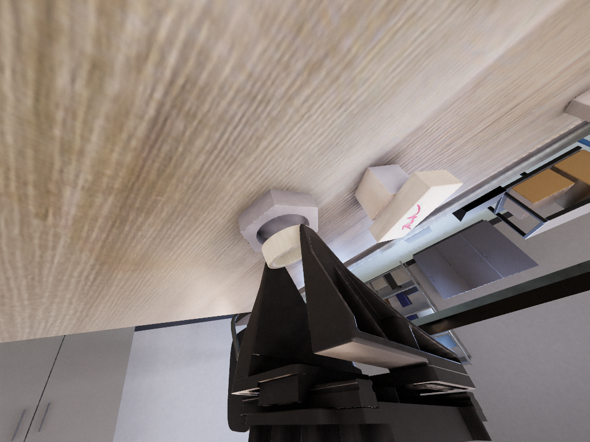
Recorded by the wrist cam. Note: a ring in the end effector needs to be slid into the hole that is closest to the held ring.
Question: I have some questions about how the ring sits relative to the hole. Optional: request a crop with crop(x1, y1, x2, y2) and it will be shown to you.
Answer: crop(240, 170, 360, 290)
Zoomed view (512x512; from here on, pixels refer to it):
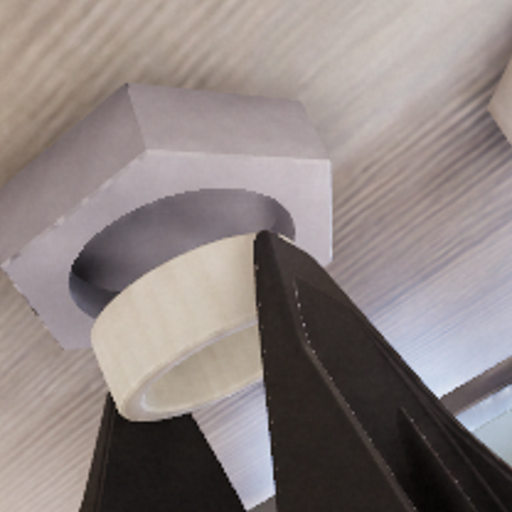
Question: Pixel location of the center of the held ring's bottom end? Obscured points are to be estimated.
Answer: (196, 297)
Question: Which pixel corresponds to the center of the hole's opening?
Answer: (185, 264)
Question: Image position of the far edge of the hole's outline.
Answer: (202, 317)
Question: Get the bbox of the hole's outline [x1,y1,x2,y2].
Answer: [68, 188, 295, 327]
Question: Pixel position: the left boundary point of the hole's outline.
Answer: (72, 300)
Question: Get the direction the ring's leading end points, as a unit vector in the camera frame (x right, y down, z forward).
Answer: [-0.43, -0.80, 0.42]
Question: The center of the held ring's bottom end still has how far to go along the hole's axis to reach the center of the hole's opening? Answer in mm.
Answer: 7.8 mm
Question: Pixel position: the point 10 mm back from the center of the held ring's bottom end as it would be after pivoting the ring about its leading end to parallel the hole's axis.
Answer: (210, 343)
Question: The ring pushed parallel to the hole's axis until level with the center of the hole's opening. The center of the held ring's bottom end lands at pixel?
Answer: (185, 264)
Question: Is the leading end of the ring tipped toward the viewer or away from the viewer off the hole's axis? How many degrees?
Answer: toward, 8°
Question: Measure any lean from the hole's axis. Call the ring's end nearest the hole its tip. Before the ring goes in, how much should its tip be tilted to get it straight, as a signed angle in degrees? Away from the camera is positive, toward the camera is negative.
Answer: +8°
